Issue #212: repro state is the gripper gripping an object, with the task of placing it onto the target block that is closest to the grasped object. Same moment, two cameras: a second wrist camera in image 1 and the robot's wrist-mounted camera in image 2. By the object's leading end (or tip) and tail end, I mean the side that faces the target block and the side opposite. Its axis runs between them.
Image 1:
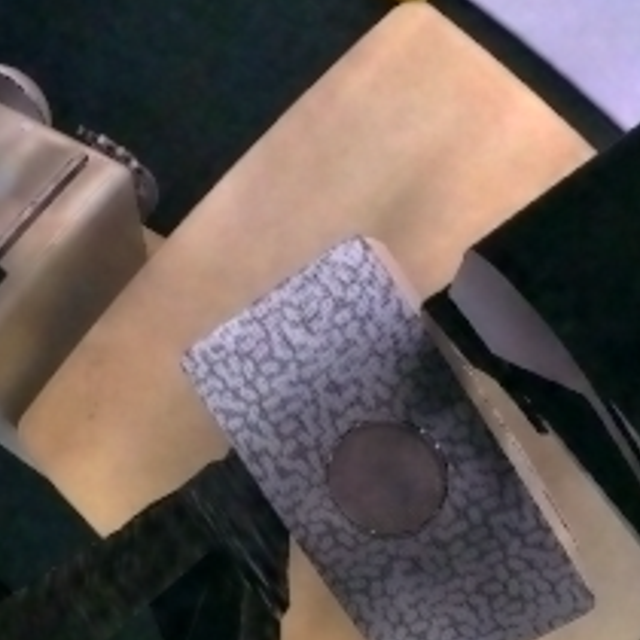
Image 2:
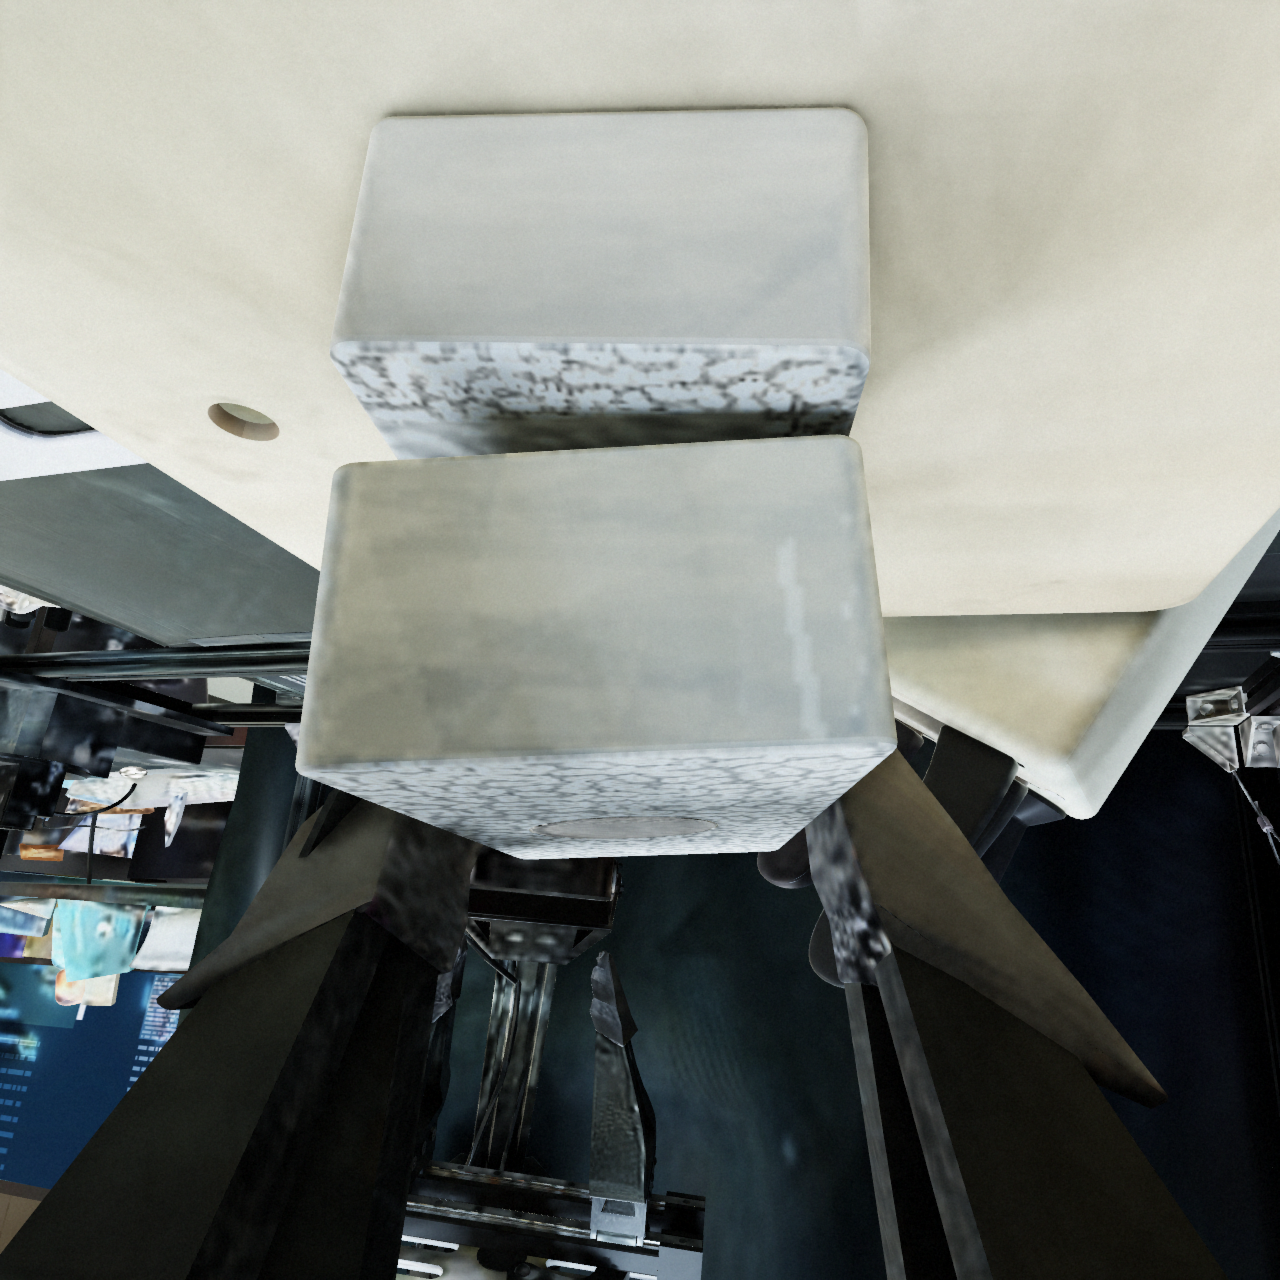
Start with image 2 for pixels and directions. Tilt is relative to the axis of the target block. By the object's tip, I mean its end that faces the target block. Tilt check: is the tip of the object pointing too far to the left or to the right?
left

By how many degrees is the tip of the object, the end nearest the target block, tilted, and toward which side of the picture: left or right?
6° to the left

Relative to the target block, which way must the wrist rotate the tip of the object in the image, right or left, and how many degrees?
Right, 6 degrees

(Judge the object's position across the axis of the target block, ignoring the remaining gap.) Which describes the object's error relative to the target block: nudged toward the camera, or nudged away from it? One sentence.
It's nudged away from the camera.

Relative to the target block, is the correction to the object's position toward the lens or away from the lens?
Toward the lens
